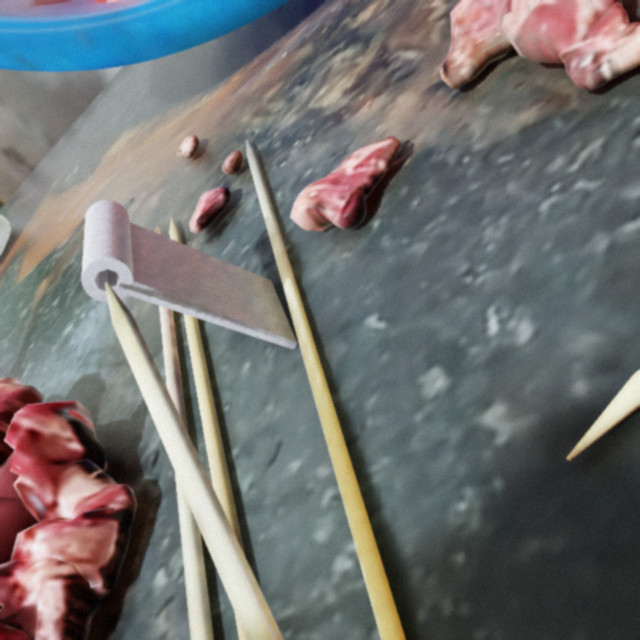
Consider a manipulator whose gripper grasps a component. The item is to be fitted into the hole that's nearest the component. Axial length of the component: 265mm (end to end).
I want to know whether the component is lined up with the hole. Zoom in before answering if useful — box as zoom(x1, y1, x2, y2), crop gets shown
zoom(30, 240, 160, 370)
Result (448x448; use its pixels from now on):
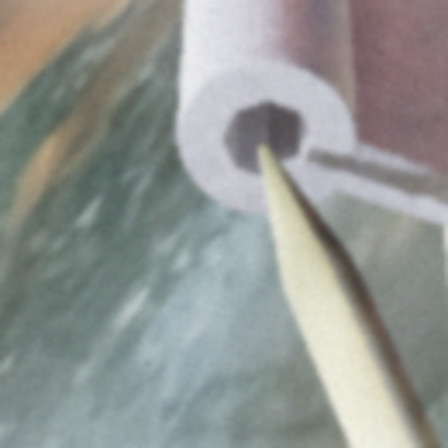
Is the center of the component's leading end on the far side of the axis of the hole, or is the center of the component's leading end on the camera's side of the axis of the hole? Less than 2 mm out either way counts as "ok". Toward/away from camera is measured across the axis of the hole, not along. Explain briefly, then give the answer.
Leading end at (263, 148), hole at (268, 140)
Gap along the axis ≈ 1.2 mm
Pushed straight in, it lands at (263, 141)
Its miss has a component of 0.9 px away from the camera
Scale that way ≈ 13.26 px/mm
Offset = 0.9 / 13.26 = 0.1 mm
So: ok
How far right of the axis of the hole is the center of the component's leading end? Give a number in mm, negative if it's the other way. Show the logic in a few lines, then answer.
Leading end at (263, 148), hole at (268, 140)
Gap along the axis ≈ 1.2 mm
Pushed straight in, it lands at (263, 141)
Its miss has a component of 4.5 px left
Scale that way ≈ 15.36 px/mm
Offset = 4.5 / 15.36 = 0.3 mm
So: -0.3
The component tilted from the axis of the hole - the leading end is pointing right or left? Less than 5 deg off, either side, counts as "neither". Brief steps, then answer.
Leading end at (263, 148)
20 mm back along its center line: (340, 322)
If it were straight, that would be at (263, 295)
The difference has a component of 77.6 px right
At about 16.89 px/mm, that's 77.6 / 16.89 = 4.6 mm
Its rear end leans asin(4.6 / 20) = 13° that way, so its leading end points left
So: Left
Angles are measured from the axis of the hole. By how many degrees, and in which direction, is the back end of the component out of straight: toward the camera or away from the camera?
7°, away from the camera
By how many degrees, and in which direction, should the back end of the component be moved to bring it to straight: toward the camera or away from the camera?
7°, toward the camera
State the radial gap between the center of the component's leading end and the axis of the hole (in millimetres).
0.3 mm
